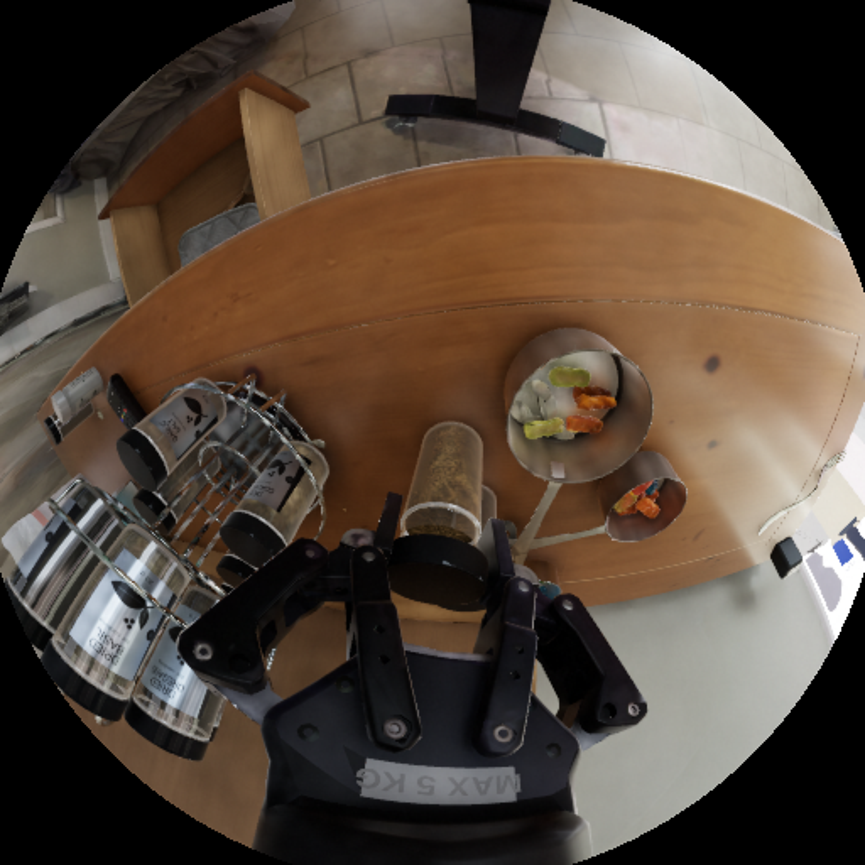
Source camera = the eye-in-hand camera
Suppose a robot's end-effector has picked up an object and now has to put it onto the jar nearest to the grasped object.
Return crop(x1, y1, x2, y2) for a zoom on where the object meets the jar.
crop(310, 410, 530, 630)
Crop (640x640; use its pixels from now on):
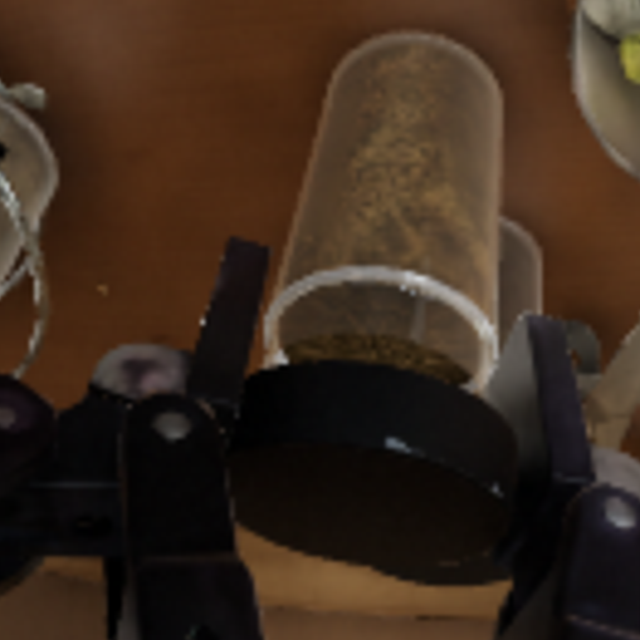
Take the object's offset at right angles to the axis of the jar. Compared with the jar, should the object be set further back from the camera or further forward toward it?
Further back
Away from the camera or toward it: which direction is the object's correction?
Away from the camera.
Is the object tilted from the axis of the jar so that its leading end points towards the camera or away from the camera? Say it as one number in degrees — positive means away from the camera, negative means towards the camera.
-4
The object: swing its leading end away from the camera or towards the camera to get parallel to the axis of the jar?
Away
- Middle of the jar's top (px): x=378, y=355
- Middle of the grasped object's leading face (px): x=368, y=440
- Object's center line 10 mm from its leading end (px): x=358, y=499
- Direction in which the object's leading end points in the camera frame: [0.15, -0.61, 0.77]
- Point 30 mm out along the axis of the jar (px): x=356, y=498
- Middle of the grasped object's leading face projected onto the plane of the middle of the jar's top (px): x=388, y=300
